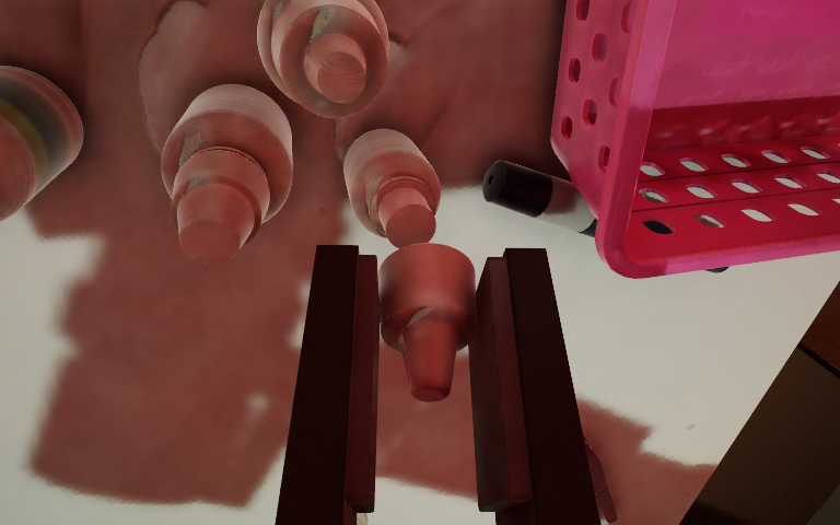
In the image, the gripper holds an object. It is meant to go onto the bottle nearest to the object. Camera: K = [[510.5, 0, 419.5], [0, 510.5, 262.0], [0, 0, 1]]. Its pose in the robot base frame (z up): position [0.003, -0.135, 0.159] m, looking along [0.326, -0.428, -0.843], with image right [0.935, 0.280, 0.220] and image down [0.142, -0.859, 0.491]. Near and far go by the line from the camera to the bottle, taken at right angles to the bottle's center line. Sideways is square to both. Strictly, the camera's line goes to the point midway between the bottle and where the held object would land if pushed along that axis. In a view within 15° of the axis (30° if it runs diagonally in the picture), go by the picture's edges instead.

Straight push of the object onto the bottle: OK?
No. Tilt the object's back end 17° right and 14° toward the camera, pivoting on its leading end. Move the object 1 mm right and 5 mm away from the camera. Then push it straight on.
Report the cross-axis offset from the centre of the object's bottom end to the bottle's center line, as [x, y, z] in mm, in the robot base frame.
[3.9, -3.1, 0.0]
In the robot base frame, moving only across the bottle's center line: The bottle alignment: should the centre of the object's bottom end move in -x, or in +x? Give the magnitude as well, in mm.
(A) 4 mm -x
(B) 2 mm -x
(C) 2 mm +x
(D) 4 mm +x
D
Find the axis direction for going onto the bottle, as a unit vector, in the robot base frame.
[0.00, 0.00, -1.00]
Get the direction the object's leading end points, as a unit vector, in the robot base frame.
[0.09, 0.37, -0.93]
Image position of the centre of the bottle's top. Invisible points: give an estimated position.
(411,228)
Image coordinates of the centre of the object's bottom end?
(426,273)
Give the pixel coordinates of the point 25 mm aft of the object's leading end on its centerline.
(430,391)
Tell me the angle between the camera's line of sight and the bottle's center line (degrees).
29°
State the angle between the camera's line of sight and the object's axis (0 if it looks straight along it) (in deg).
51°
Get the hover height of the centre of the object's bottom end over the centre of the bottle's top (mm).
28 mm
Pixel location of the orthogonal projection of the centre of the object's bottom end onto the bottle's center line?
(440,289)
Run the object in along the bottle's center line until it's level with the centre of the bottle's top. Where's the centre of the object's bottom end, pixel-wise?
(399,214)
